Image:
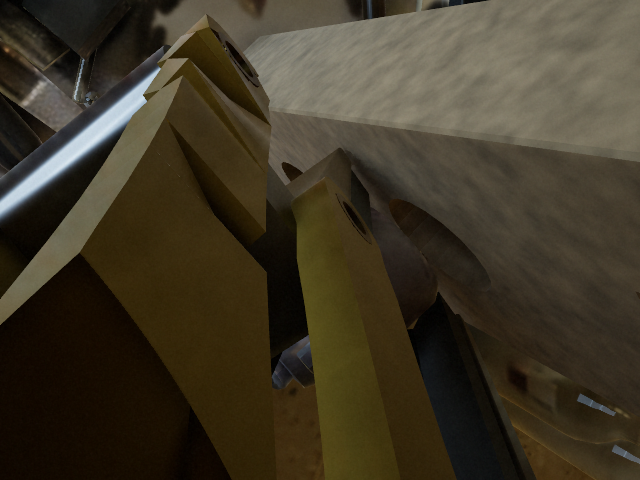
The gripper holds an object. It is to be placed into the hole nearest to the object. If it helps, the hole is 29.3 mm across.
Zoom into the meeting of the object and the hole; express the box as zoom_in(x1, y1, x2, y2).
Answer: zoom_in(240, 100, 530, 390)
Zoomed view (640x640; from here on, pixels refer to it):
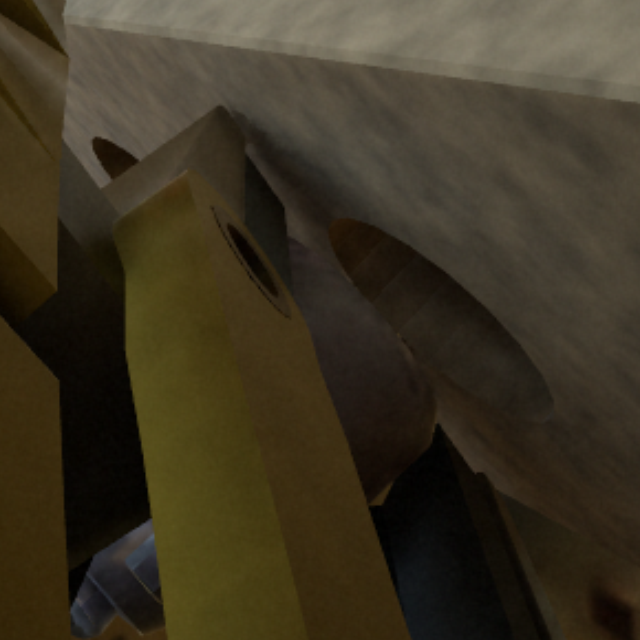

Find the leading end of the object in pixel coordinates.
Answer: (343, 328)

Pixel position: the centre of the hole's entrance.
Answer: (436, 321)

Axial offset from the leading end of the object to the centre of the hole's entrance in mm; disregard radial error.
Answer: 7.2 mm

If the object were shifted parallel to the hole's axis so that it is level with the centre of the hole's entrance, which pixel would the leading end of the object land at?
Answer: (390, 278)

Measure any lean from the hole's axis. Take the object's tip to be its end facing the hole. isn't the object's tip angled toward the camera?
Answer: no

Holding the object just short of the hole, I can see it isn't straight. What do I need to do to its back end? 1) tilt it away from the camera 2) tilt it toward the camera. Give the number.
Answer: 1

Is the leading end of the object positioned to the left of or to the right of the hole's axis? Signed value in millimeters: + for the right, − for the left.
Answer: -6.4
